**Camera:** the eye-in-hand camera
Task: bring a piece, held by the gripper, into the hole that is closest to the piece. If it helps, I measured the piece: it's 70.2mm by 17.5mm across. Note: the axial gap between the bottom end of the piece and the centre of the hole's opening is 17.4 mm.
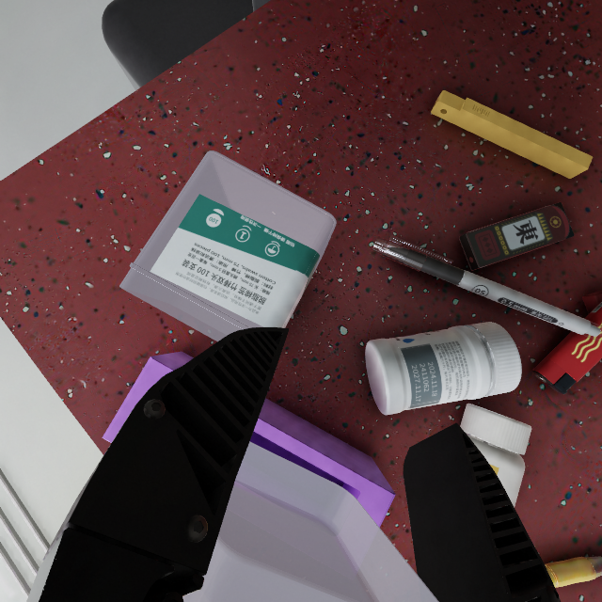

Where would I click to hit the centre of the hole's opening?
(276,474)
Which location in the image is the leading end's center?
(271,476)
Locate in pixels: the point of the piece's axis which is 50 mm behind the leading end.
(307,565)
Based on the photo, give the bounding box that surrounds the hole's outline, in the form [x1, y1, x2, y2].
[191, 410, 361, 539]
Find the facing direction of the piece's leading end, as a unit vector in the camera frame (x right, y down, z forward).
[-0.27, 0.02, 0.96]
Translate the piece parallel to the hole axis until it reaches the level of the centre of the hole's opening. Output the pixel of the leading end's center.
(273,461)
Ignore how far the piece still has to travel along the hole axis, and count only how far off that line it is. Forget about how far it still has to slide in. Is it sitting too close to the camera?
Yes
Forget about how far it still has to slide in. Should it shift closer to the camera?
No
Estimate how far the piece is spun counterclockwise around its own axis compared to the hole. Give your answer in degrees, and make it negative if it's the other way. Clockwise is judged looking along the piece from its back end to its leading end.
-1.0
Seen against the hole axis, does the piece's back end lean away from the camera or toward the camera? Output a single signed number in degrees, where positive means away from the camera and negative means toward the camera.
+2.5
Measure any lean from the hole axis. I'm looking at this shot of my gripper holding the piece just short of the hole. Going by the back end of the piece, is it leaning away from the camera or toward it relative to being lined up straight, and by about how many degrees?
Away from the camera, 2.5°
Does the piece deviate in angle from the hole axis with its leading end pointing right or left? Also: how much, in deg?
Left, 14.4°
